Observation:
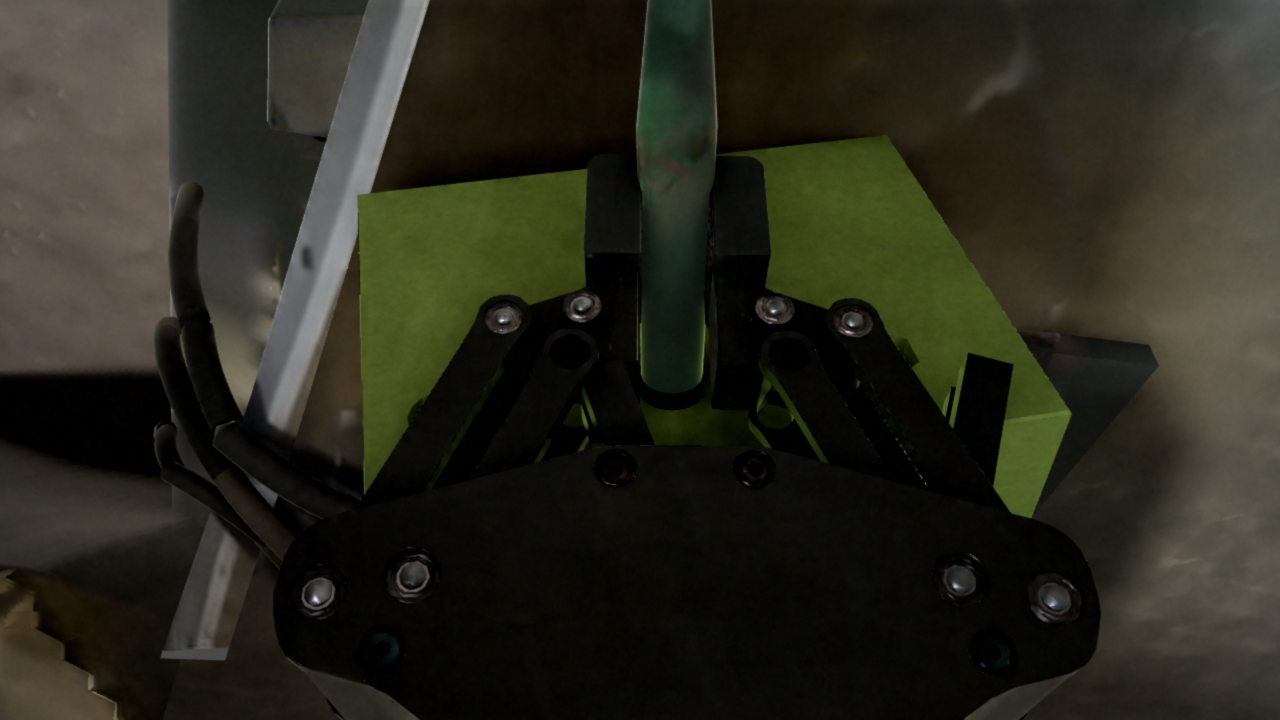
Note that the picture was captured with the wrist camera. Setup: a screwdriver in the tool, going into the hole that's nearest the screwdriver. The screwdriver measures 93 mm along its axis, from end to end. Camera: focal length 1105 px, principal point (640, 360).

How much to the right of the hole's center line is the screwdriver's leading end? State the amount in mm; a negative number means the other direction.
0.1

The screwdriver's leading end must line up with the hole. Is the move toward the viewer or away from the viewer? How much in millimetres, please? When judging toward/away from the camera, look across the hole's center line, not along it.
Toward, 0.7 mm

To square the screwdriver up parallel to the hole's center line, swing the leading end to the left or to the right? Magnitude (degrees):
Left, 0.2 deg

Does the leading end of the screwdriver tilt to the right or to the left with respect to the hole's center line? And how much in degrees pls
Right, 0.2 deg

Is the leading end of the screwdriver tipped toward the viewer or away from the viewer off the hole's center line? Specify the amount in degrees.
Toward, 5.1 deg
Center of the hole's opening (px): (671, 384)
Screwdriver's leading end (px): (671, 378)
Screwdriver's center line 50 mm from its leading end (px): (678, 92)

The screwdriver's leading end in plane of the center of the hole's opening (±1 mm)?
Yes
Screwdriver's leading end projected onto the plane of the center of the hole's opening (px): (671, 381)
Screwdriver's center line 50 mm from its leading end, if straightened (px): (678, 108)
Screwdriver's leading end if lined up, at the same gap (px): (671, 381)
